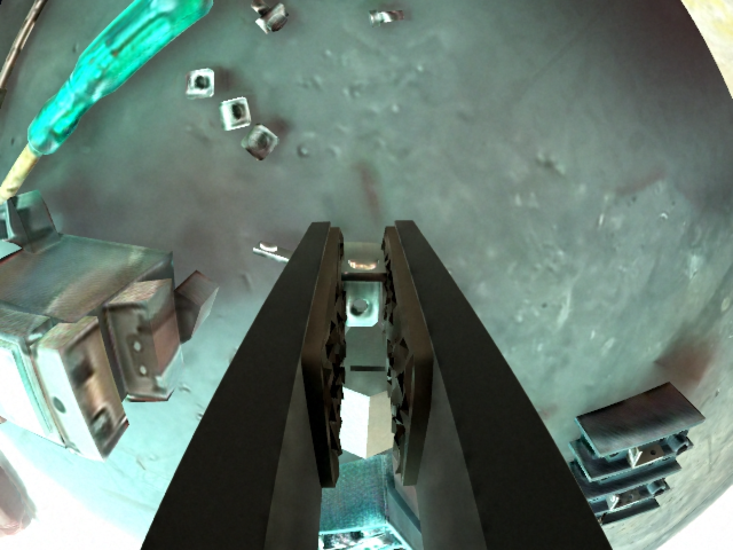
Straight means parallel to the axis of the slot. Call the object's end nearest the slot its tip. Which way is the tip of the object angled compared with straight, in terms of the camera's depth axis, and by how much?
Away from the camera, 8°

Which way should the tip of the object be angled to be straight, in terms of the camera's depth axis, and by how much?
Toward the camera, 8°

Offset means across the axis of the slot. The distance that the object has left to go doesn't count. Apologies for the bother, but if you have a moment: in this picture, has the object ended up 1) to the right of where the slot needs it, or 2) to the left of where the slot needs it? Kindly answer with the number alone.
2

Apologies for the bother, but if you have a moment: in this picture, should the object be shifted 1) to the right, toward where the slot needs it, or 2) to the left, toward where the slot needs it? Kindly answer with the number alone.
1
